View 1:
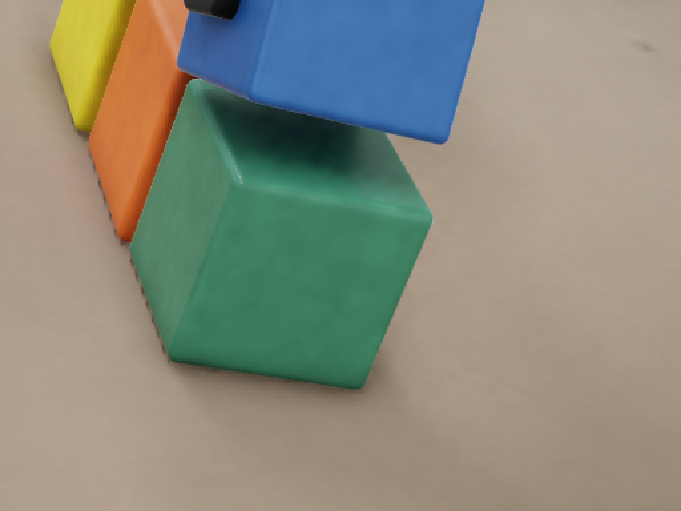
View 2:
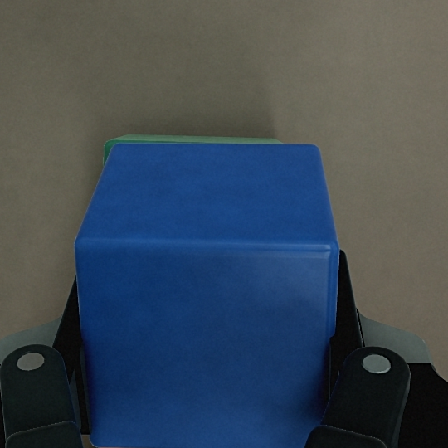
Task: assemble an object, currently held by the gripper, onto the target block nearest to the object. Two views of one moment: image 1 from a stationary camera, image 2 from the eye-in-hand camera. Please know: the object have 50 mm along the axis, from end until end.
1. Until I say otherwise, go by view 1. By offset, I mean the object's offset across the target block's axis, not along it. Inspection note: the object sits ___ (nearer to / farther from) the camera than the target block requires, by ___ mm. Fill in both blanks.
Nearer to, 4.8 mm
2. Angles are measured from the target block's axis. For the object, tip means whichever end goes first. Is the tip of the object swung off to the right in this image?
Yes.
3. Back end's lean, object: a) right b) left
b
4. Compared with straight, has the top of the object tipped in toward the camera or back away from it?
It has tipped 19 degrees back away from the camera.
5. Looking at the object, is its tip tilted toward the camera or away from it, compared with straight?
toward
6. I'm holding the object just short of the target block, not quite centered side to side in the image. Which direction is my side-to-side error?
Leftward.
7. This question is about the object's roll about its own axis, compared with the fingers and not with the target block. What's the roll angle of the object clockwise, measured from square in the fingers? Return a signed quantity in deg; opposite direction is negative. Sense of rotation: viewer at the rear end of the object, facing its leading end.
1
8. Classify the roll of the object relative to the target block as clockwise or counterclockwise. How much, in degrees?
2° counterclockwise
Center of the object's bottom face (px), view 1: (307, 107)
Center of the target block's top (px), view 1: (311, 143)
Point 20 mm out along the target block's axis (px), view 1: (340, 68)
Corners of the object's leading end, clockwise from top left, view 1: (172, 68), (360, 111), (449, 148), (249, 102)
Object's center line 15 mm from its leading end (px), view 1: (324, 43)
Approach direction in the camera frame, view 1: [-0.34, 0.84, 0.43]
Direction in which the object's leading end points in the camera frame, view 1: [-0.25, 0.96, 0.12]
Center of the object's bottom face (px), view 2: (215, 232)
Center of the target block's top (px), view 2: (195, 237)
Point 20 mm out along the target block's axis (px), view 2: (192, 250)
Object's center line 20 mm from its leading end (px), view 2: (212, 274)
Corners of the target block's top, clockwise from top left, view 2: (102, 140), (292, 145), (286, 334), (98, 327)
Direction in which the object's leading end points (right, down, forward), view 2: [0.06, -0.37, 0.93]
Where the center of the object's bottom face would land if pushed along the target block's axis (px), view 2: (215, 227)
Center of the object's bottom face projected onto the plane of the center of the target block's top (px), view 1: (293, 145)
